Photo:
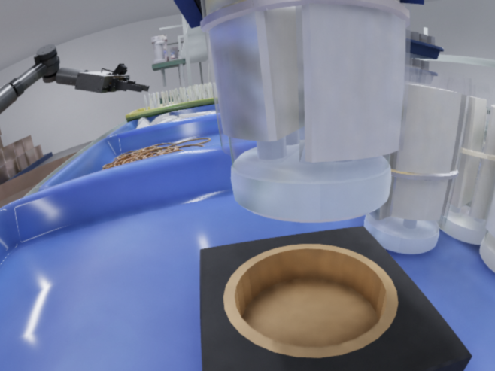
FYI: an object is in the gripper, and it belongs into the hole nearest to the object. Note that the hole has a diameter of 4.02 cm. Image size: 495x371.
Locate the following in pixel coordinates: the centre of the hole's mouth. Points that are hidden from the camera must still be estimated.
[311, 288]
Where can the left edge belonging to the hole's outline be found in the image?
[236, 286]
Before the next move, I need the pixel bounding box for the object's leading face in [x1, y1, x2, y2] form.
[234, 170, 387, 225]
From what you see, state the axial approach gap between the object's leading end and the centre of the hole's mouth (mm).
24.3 mm
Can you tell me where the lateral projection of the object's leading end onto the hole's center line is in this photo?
[312, 201]
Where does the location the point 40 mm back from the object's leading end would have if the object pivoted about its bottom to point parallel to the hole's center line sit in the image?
[307, 19]
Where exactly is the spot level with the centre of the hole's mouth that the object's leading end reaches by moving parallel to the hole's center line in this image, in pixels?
[310, 274]
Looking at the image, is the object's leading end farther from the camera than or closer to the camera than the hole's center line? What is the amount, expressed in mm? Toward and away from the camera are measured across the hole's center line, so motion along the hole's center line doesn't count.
Farther, 6.2 mm
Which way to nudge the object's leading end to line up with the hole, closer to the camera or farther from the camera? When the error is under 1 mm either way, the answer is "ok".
Closer
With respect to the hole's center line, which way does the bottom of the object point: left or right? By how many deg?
Right, 1 degree
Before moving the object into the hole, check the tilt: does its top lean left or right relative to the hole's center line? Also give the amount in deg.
Left, 1 degree
